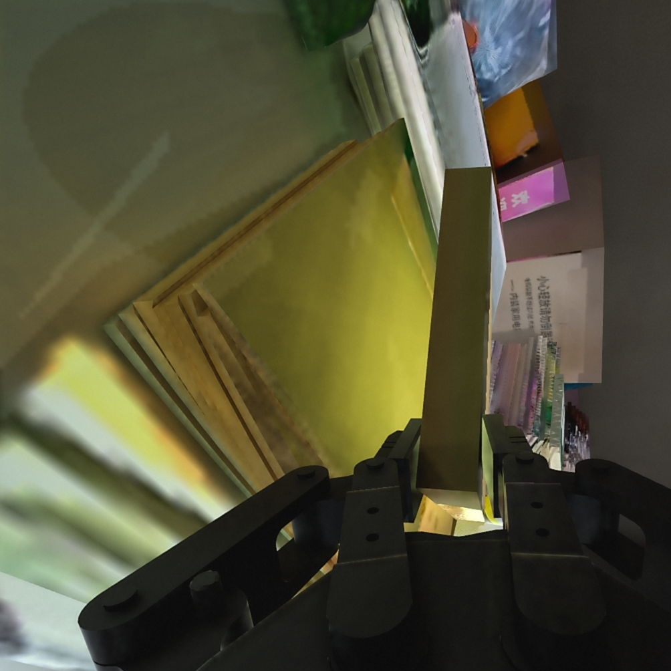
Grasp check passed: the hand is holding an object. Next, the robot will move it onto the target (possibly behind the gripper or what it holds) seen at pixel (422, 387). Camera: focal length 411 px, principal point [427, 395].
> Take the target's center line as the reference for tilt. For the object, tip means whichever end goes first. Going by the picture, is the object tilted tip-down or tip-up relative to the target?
tip-up

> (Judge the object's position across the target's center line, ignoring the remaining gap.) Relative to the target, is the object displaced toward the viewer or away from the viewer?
Toward the viewer

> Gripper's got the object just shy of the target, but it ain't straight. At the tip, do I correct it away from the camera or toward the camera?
Away

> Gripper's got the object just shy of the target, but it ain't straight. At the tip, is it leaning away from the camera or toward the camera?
Toward

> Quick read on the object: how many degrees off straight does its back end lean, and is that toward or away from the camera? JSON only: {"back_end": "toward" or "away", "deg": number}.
{"back_end": "away", "deg": 11}

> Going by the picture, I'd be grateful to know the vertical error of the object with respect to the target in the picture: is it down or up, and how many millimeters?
Up, 1.5 mm
